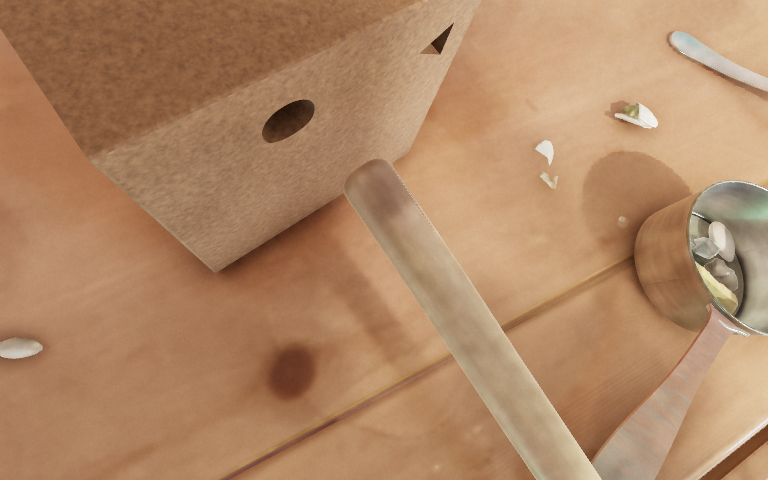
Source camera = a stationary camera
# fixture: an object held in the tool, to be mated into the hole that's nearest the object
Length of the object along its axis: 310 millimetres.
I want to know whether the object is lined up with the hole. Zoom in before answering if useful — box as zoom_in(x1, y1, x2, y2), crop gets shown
zoom_in(130, 0, 470, 340)
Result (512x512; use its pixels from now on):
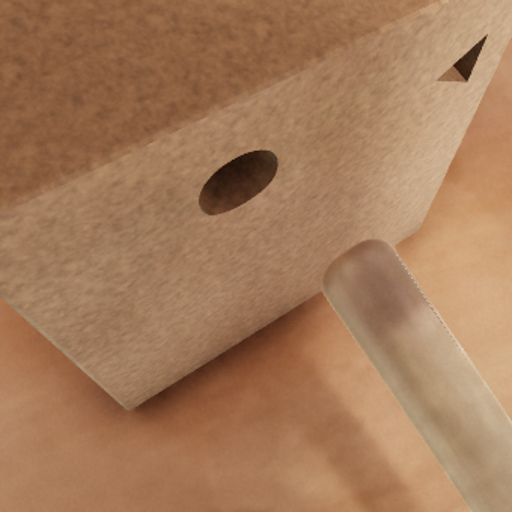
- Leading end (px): [345, 252]
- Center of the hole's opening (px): [239, 183]
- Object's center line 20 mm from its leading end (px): [427, 372]
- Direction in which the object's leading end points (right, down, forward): [-0.56, -0.83, -0.05]
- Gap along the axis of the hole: 19.7 mm
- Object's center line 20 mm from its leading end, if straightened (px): [435, 367]
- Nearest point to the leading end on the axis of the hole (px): [317, 286]
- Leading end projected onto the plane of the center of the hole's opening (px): [263, 145]
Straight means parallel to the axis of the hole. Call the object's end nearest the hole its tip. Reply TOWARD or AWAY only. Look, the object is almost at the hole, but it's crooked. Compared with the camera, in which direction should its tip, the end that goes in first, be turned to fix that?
AWAY
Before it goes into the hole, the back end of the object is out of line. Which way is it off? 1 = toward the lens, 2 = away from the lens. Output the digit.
2
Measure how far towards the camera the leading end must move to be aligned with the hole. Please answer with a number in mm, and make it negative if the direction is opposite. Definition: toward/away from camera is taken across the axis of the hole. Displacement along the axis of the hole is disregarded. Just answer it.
-4.4
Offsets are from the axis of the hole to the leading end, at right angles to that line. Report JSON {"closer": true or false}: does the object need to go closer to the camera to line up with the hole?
{"closer": false}
